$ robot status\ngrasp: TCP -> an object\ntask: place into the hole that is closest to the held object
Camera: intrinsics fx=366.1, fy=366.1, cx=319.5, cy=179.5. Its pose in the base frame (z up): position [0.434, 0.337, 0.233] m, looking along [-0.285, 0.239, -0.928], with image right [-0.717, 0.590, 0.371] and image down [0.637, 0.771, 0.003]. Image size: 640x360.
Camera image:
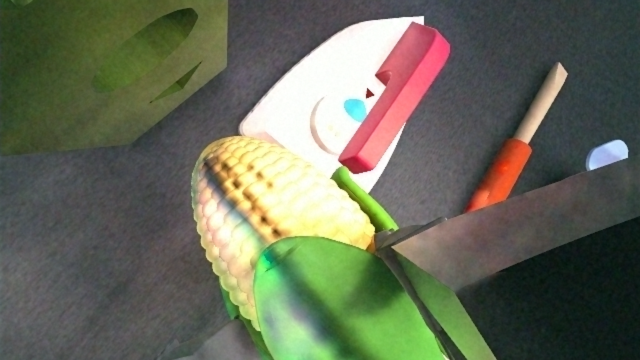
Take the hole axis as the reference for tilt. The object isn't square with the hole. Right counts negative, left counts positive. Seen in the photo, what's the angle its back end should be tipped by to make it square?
-3°

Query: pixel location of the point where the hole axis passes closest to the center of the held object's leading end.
(221, 135)

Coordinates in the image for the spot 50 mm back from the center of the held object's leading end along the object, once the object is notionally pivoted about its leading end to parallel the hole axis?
(334, 282)

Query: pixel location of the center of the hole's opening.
(147, 52)

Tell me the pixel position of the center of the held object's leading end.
(210, 145)

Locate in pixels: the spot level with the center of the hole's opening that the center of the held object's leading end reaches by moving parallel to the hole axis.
(133, 60)

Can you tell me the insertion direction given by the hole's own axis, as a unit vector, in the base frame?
[0.04, -1.00, 0.00]

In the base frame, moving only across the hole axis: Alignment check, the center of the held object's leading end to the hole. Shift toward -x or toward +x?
-x

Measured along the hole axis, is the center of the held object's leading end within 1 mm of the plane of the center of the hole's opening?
No

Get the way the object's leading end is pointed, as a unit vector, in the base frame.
[-0.03, -0.99, -0.17]

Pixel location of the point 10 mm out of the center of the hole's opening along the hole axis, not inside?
(178, 86)

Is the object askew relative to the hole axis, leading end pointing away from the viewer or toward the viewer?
Away

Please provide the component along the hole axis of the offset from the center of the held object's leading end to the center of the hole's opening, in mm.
25.3 mm

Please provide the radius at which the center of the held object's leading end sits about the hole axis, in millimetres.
4.2 mm
